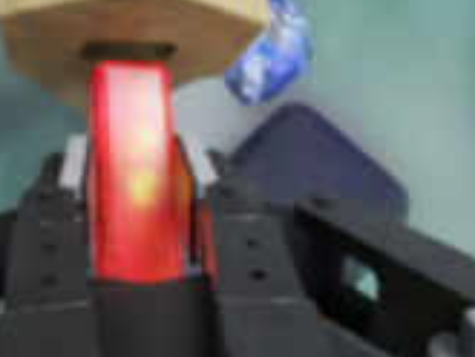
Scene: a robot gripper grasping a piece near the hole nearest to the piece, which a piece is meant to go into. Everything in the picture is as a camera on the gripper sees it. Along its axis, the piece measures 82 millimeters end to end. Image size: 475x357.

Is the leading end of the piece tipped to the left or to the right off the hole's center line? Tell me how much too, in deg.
left, 1 degree

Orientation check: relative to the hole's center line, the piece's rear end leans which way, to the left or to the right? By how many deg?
right, 1 degree

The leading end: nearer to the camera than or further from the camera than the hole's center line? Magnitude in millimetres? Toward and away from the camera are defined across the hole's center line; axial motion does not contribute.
Hard to tell from this view: somewhere between 0 mm and 11 mm further. I'd look again from closer, or from another side.
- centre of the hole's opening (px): (127, 51)
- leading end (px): (128, 64)
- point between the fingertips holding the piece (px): (134, 174)
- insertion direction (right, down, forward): [-0.03, -0.97, 0.23]
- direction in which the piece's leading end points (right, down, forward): [-0.04, -0.97, 0.25]
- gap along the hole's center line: 2 mm
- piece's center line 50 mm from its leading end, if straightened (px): (133, 224)
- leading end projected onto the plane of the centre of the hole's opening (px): (128, 56)
